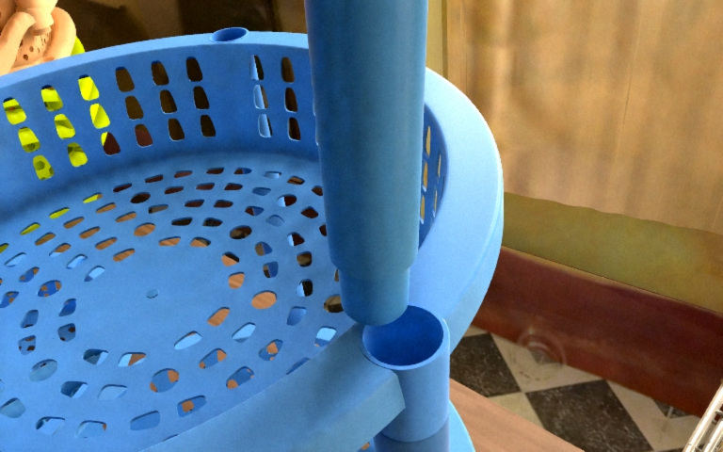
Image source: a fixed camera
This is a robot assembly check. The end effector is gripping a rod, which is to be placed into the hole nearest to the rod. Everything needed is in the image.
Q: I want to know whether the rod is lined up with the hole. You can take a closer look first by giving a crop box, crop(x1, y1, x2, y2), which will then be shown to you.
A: crop(230, 82, 600, 452)
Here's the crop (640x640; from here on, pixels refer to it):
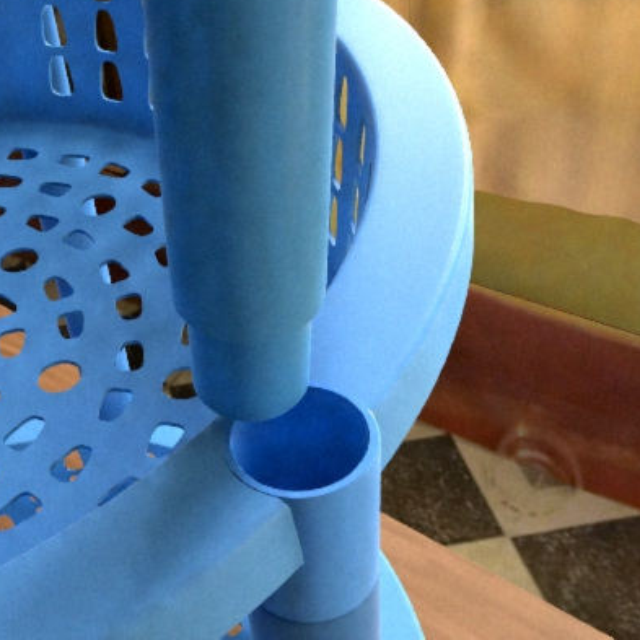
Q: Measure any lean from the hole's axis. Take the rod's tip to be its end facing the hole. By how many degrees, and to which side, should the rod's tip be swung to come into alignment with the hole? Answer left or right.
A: 4 degrees, right
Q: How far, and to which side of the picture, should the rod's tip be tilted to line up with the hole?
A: 4° to the right
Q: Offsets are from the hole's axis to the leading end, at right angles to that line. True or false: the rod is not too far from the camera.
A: False
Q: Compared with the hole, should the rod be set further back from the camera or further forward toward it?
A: Further forward
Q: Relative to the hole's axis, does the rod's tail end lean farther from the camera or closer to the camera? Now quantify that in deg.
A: 4° closer
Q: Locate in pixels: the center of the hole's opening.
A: (299,436)
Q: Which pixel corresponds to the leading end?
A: (250,378)
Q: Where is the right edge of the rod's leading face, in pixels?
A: (308,375)
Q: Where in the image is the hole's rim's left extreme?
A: (231,442)
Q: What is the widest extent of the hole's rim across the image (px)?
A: 136
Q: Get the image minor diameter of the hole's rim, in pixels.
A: 102
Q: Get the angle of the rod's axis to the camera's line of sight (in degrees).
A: 42
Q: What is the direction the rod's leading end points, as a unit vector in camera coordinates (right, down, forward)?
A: [0.03, 0.75, 0.66]
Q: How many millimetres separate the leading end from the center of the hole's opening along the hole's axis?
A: 3.2 mm
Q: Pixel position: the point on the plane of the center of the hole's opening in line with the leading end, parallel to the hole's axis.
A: (252,394)
